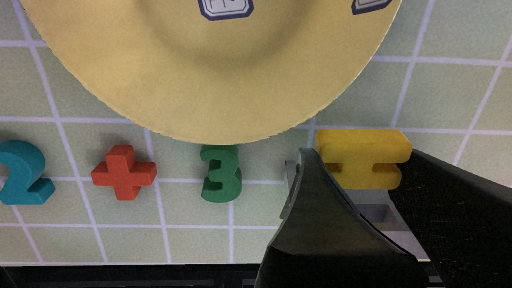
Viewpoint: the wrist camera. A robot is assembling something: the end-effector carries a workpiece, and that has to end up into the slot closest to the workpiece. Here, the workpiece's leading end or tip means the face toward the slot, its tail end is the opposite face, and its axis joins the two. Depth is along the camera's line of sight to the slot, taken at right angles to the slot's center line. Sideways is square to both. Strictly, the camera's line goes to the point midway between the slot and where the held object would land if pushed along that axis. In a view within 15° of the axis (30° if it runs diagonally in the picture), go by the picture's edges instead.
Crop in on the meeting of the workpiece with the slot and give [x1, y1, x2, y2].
[260, 78, 470, 288]
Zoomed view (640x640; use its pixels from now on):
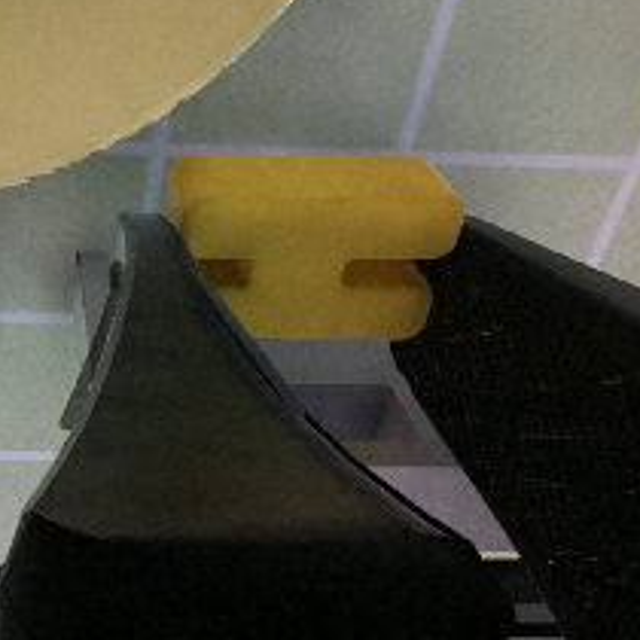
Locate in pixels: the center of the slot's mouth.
(287, 410)
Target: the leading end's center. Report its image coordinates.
(279, 314)
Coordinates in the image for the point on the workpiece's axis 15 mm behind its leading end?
(301, 225)
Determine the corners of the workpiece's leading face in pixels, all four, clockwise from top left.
(152, 288), (385, 289), (418, 342), (165, 340)
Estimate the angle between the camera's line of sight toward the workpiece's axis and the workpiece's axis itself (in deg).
51
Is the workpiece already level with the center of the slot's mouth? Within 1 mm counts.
No
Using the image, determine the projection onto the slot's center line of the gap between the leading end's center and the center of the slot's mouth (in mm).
18.6
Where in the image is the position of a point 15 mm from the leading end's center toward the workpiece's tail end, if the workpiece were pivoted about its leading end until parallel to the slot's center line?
(297, 220)
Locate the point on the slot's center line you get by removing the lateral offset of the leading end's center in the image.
(308, 309)
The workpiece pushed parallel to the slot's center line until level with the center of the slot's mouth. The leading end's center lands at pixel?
(260, 415)
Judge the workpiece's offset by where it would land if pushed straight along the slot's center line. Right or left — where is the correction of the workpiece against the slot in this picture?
Right
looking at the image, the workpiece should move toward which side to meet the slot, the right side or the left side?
the right side
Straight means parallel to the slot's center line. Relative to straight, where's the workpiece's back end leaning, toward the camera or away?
It's leaning toward the camera.
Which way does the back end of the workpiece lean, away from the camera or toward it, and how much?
Toward the camera, 4 degrees.
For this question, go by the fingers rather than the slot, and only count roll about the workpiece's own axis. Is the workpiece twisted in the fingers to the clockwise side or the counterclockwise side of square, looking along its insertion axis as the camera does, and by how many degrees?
the clockwise side, 3 degrees
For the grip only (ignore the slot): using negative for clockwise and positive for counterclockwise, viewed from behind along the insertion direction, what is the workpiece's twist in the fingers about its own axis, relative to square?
-3°
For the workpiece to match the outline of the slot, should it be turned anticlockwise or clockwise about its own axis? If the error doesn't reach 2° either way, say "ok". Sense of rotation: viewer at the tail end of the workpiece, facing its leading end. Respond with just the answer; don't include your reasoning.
ok
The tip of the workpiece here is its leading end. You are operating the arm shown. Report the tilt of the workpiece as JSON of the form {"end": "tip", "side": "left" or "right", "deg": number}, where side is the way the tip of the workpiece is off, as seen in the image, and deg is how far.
{"end": "tip", "side": "left", "deg": 3}
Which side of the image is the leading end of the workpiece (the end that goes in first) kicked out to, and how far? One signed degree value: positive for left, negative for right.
3°
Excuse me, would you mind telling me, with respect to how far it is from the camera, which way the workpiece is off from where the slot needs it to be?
Too near the camera
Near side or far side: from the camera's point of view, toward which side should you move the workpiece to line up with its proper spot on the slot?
Far side
